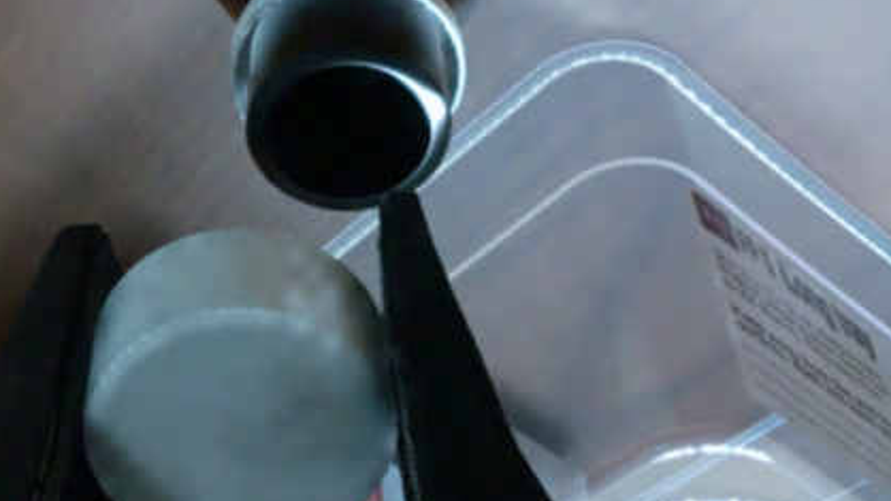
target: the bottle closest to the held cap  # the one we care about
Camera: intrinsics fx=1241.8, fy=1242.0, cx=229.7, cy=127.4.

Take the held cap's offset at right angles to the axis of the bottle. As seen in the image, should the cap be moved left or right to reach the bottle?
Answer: Right

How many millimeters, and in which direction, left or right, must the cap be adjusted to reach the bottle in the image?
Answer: 11.4 mm, right

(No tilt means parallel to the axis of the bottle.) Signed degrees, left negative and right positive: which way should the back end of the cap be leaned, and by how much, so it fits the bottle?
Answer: -3.1°

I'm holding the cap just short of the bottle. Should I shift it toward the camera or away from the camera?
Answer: I should shift it toward the camera.

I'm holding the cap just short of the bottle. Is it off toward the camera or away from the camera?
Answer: It's off away from the camera.

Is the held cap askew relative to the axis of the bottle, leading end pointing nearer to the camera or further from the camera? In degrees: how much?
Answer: 10.3° further

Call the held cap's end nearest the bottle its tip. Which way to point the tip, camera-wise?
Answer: Toward the camera.
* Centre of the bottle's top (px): (347, 134)
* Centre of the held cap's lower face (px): (239, 354)
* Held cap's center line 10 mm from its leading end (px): (239, 415)
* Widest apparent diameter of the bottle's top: 208 px
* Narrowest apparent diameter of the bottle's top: 167 px
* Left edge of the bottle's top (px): (243, 131)
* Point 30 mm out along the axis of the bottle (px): (352, 310)
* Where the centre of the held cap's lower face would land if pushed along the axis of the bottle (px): (252, 182)
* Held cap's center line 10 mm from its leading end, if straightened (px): (234, 428)
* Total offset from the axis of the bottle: 13.8 mm
